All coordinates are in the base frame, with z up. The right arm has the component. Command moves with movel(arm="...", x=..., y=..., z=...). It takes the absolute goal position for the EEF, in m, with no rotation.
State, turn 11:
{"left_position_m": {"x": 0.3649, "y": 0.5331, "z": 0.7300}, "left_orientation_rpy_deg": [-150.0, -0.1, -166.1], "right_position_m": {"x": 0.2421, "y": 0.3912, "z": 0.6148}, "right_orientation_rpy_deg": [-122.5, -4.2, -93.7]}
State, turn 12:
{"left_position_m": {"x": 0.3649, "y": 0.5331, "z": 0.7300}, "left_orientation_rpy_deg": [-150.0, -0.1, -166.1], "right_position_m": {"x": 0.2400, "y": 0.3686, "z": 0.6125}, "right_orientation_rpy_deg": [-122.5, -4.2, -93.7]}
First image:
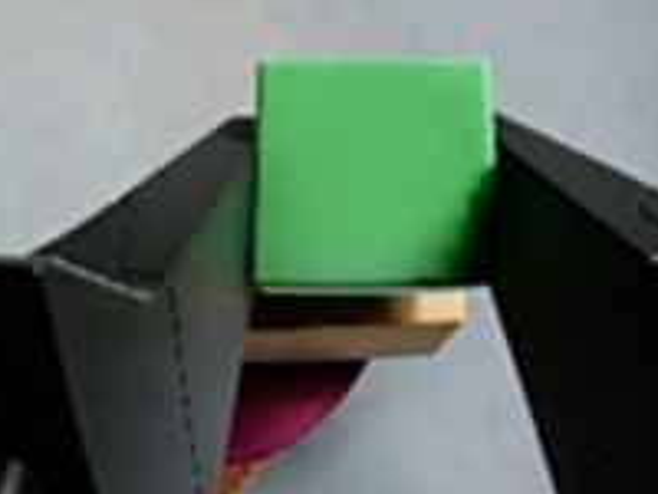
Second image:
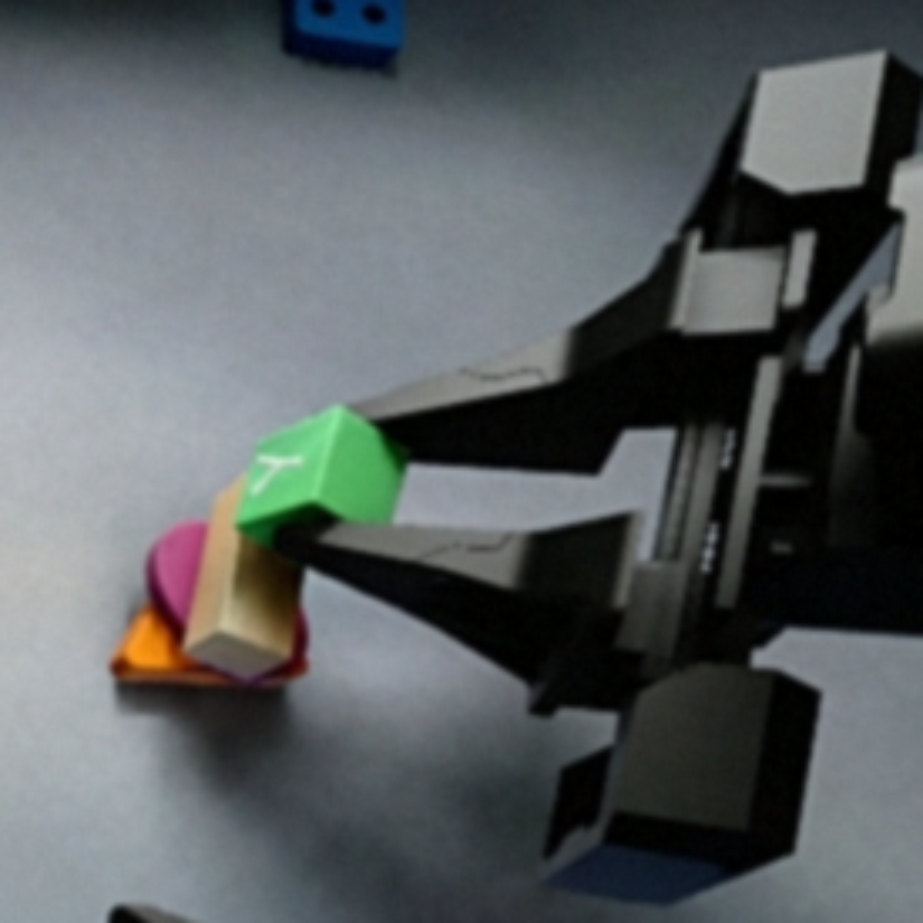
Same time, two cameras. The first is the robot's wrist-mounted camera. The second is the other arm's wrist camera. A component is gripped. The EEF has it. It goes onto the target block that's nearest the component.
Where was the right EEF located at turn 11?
{"x": 0.2421, "y": 0.3912, "z": 0.6148}
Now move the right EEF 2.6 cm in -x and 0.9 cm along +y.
movel(arm="right", x=0.2140, y=0.3776, z=0.6125)
